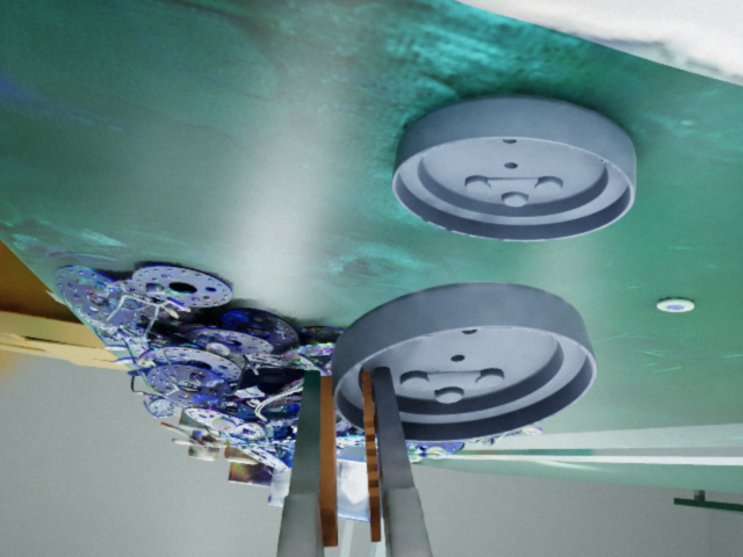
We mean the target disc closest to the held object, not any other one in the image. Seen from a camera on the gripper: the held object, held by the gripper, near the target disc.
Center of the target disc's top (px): [508, 198]
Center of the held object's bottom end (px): [455, 346]
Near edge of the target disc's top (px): [517, 136]
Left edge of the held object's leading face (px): [335, 358]
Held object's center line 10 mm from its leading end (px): [461, 382]
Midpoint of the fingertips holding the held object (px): [348, 392]
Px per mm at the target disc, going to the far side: 1.6
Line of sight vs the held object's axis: 62°
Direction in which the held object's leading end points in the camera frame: [-0.07, -0.82, 0.57]
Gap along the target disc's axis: 42.3 mm
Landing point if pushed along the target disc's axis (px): [471, 196]
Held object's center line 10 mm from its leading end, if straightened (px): [451, 385]
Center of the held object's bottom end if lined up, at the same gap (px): [494, 350]
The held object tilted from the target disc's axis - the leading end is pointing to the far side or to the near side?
Far side
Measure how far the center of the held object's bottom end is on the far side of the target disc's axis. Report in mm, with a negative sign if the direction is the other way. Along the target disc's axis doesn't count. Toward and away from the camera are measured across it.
+0.4
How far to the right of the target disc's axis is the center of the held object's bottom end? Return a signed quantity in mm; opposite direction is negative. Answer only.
-9.8
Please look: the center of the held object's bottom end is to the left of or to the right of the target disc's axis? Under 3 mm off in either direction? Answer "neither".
Left
